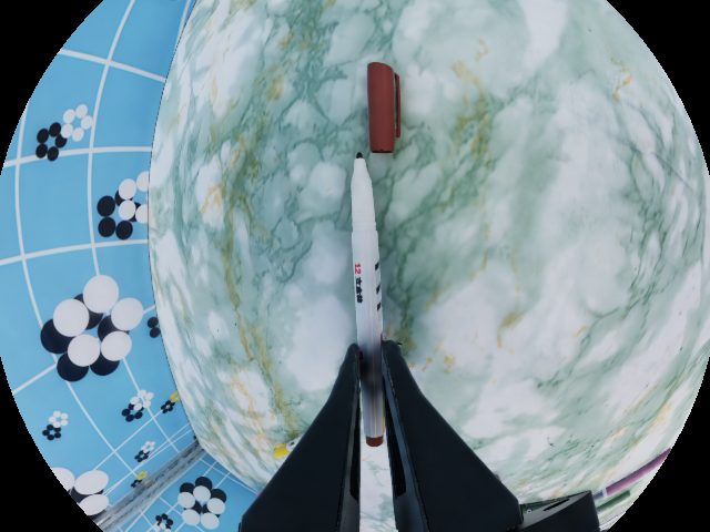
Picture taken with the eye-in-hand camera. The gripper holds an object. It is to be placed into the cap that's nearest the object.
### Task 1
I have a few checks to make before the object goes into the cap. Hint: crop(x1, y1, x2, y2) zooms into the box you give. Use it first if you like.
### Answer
crop(300, 100, 420, 220)
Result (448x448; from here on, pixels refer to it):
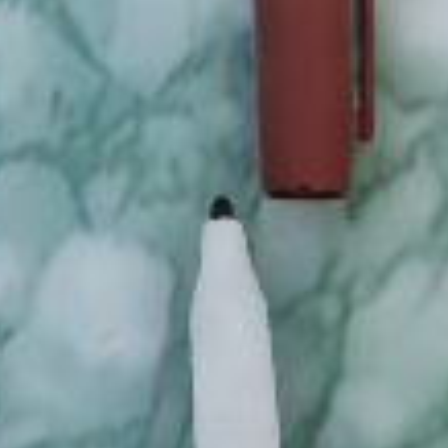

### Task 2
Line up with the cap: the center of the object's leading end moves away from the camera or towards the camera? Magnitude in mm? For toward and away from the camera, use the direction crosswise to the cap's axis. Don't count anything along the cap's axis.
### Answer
Hard to tell from this view: somewhere between 0 mm and 13 mm away. A closer look or another angle would help.

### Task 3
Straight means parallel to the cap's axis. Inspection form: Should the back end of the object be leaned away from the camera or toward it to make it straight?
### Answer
The back end should be leaned 14° away from the camera.

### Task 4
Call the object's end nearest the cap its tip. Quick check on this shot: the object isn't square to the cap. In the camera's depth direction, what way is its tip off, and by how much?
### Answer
Away from the camera, 14°

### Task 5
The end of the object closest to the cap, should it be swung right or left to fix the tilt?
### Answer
It should be swung right.

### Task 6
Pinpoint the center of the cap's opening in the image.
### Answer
(306, 194)

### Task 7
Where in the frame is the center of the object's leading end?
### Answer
(220, 196)

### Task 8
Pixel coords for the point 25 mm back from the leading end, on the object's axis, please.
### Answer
(235, 419)

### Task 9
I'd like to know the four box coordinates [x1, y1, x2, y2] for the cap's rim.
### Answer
[265, 188, 346, 200]

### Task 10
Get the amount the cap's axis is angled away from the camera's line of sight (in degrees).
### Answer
81 degrees

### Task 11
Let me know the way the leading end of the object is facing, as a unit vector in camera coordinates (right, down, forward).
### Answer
[-0.06, -1.00, -0.06]

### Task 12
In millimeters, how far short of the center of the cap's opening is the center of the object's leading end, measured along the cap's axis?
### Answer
1 mm

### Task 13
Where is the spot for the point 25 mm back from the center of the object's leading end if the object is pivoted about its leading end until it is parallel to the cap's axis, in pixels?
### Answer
(222, 421)

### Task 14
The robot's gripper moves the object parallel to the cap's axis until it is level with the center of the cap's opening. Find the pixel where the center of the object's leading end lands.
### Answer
(220, 186)

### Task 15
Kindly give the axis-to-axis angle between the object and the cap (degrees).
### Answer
14 degrees
